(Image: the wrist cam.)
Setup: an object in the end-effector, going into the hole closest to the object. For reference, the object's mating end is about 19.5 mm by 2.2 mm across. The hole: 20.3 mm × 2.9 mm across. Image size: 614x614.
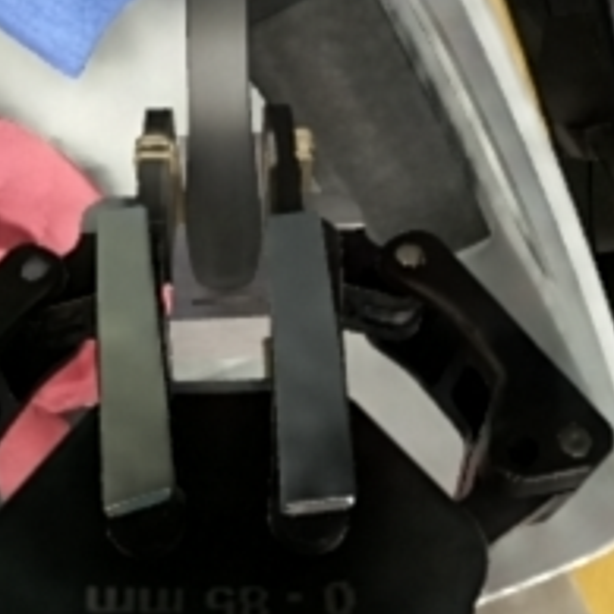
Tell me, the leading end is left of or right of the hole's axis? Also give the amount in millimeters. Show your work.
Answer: Leading end at (225, 287), hole at (227, 300)
Gap along the axis ≈ 2.2 mm
Pushed straight in, it lands at (225, 293)
Its miss has a component of 1.3 px left
Scale that way ≈ 3.44 px/mm
Offset = 1.3 / 3.44 = 0.4 mm
=> 0.4 mm left
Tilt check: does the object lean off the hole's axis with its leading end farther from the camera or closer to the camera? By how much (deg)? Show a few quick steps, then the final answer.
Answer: If it were straight, the object would be seen about 48° from end-on
It's seen about 42° from end-on
Its rear end leans 48 - 42 = 6° closer to the camera, so its leading end points farther from the camera
=> 6° farther
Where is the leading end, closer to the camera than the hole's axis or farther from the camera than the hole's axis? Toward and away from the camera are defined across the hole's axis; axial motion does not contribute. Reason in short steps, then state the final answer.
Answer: Leading end at (225, 287), hole at (227, 300)
Gap along the axis ≈ 2.2 mm
Pushed straight in, it lands at (225, 293)
Its miss has a component of 7.6 px farther from the camera
Scale that way ≈ 2.3 px/mm
Offset = 7.6 / 2.3 = 3.3 mm
=> farther
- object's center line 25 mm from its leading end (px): (223, 225)
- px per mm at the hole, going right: 3.5
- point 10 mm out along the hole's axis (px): (225, 274)
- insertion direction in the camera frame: [0.05, 0.84, 0.54]
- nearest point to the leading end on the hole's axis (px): (226, 295)
